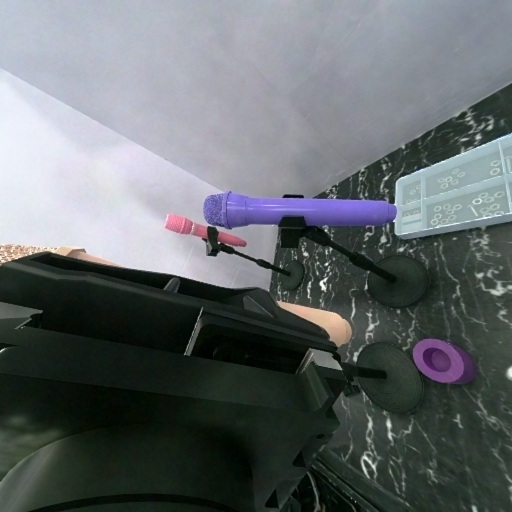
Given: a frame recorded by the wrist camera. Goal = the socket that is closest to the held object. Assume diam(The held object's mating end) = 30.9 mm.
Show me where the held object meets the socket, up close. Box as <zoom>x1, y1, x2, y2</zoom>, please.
<zoom>290, 260, 500, 470</zoom>
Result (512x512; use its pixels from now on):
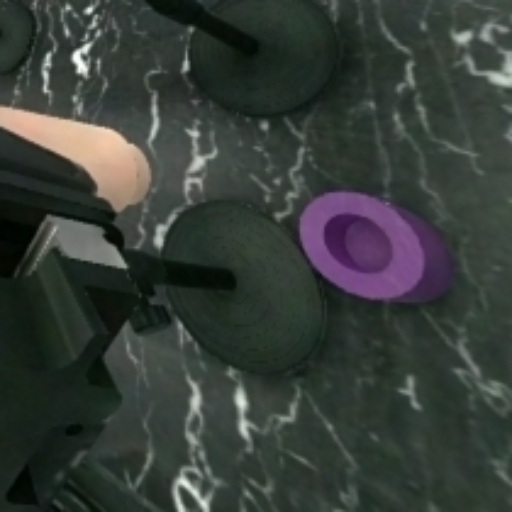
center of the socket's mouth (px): (356, 242)
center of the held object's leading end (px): (127, 173)
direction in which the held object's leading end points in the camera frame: [0.89, 0.24, 0.38]
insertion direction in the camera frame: [0.82, 0.34, 0.46]
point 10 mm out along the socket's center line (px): (349, 241)

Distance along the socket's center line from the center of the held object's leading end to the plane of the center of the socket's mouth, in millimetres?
Can't tell exactly at this size: about 203 to 245 mm. A closer look would help.
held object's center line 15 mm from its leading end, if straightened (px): (101, 166)
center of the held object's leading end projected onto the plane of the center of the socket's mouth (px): (355, 234)

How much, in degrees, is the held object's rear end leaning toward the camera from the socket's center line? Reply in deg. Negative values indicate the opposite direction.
-7

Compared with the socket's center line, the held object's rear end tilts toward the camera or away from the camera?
away

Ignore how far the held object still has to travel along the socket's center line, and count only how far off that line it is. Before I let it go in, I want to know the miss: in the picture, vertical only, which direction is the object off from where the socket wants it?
Up

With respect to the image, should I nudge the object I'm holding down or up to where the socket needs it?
down

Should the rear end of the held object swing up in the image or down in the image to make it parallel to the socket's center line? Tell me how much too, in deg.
up, 5°
